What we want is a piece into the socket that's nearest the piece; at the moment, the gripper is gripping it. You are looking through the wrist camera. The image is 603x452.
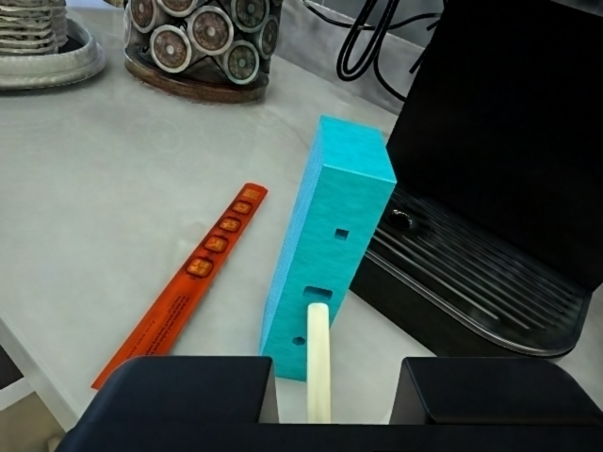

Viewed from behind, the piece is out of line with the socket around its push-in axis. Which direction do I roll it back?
Clockwise
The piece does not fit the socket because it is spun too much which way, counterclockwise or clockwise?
counterclockwise
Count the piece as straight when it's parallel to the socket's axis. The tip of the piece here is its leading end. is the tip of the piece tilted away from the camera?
no
